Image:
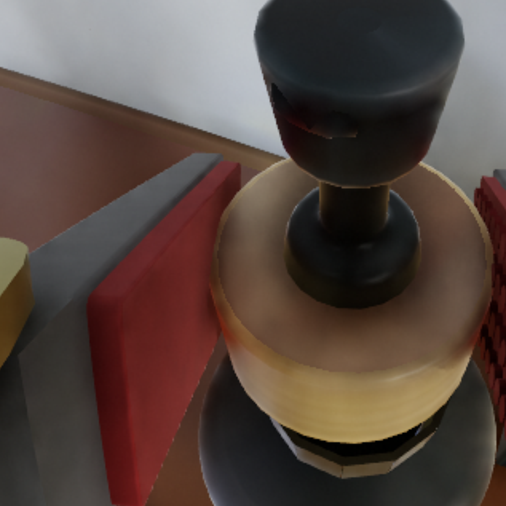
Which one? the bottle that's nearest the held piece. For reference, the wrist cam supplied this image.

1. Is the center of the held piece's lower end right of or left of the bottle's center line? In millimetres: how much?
Left, 2.0 mm
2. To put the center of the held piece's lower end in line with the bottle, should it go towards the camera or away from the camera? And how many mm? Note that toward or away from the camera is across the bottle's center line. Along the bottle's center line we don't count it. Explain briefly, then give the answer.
Leading end at (349, 330), bottle at (357, 368)
Gap along the axis ≈ 6.4 mm
Pushed straight on, it lands at (348, 342)
Its miss has a component of 24.1 px away from the camera
Scale that way ≈ 5.96 px/mm
Offset = 24.1 / 5.96 = 4.0 mm
Answer: Towards, 4.0 mm
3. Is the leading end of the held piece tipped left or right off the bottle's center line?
Right
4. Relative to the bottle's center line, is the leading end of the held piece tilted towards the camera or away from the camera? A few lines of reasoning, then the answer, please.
Leading end at (349, 330)
50 mm back along its center line: (357, 85)
If it were straight, that would be at (365, 157)
The difference has a component of 75.3 px away from the camera
At about 8.8 px/mm, that's 75.3 / 8.8 = 8.6 mm
Its back end leans asin(8.6 / 50) = 10° that way, so its leading end points towards the camera
Answer: Towards
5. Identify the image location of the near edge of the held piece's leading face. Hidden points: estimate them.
(334, 445)
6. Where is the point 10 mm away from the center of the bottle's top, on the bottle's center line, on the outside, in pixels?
(360, 350)
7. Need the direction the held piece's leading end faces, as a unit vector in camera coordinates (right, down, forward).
[-0.02, 0.55, 0.83]
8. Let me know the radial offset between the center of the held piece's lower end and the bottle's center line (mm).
4.5 mm
